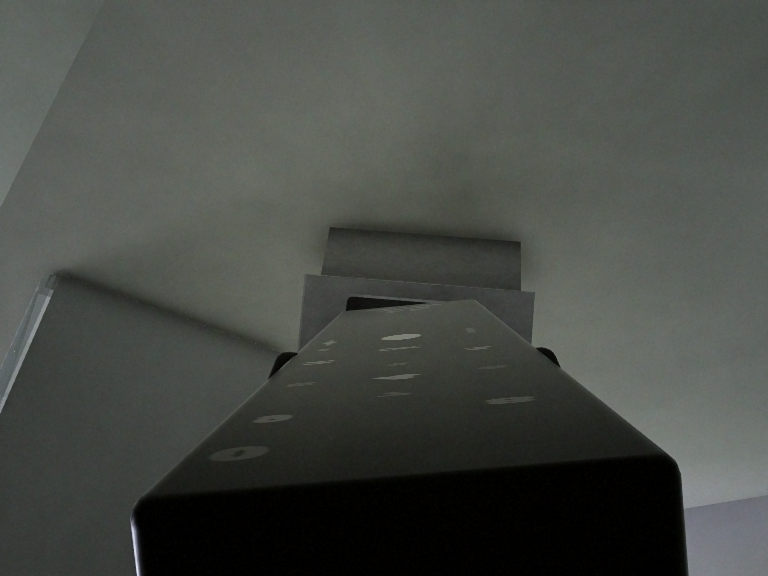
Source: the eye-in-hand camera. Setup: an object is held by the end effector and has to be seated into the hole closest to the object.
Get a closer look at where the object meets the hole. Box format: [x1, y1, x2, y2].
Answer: [160, 70, 590, 500]
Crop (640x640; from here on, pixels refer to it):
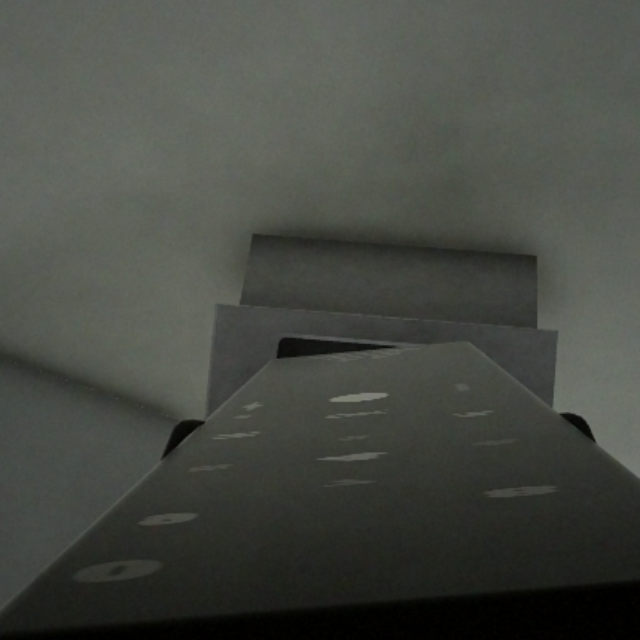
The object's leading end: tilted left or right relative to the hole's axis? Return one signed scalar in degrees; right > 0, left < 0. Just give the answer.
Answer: -1
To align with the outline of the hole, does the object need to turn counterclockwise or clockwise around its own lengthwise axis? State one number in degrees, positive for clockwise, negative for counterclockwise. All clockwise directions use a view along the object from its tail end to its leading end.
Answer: 10
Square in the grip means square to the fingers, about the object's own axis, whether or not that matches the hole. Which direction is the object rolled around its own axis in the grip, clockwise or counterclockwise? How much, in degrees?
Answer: Counterclockwise, 5 deg
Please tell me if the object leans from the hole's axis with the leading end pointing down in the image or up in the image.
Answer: Up
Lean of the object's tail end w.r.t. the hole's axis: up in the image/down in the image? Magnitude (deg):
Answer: Down, 8 deg
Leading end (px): (373, 387)
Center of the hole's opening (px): (374, 386)
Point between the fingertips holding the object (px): (375, 432)
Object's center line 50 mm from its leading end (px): (372, 428)
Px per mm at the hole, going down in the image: 4.9
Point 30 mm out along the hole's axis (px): (370, 383)
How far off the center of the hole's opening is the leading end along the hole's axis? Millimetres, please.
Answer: Hard to tell from nearly end-on: probably 5 to 27 mm. A side view would settle it.
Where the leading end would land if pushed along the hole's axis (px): (373, 388)
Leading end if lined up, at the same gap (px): (373, 385)
